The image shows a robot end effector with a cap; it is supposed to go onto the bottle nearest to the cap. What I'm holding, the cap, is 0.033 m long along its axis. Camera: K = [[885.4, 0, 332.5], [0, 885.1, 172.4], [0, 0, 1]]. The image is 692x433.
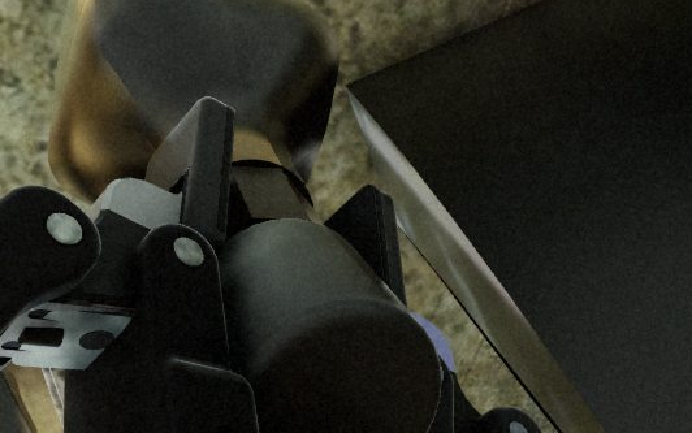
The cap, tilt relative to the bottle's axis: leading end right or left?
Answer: Left
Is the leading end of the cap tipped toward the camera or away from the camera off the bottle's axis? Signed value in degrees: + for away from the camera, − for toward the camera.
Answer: 0
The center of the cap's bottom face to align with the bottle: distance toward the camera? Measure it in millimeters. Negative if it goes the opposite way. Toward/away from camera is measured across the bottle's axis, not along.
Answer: 2
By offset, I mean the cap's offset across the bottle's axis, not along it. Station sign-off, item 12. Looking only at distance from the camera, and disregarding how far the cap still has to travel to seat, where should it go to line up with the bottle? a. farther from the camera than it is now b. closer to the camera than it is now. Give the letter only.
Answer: b
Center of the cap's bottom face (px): [277, 301]
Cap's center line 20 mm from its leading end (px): [313, 360]
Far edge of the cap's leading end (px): [307, 371]
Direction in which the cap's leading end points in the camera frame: [-0.32, -0.31, 0.89]
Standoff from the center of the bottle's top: 2 mm
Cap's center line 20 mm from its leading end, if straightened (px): [304, 365]
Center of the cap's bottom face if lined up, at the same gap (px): [275, 288]
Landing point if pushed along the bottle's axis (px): [275, 295]
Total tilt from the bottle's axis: 4 degrees
